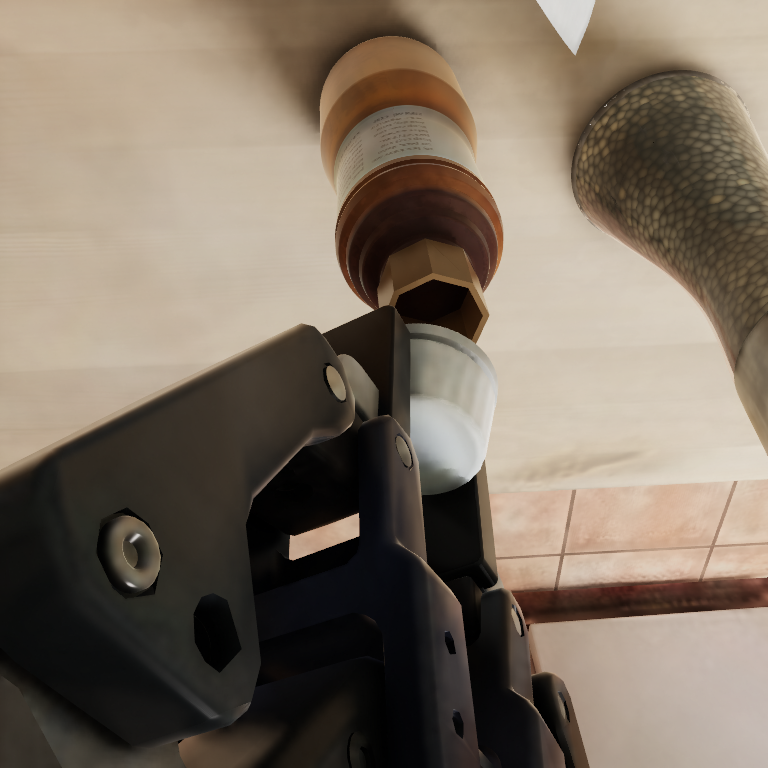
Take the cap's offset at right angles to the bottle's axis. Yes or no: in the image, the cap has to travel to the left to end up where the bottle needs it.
No

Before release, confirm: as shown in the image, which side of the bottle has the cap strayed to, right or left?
Left

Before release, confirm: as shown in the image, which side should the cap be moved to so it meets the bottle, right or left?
Right

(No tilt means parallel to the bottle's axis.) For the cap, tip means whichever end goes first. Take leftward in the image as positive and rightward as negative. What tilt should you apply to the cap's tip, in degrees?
13.8°

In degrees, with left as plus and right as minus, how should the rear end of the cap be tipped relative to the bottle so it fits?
-13.8°

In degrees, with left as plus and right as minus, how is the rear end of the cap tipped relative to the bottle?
+13.8°
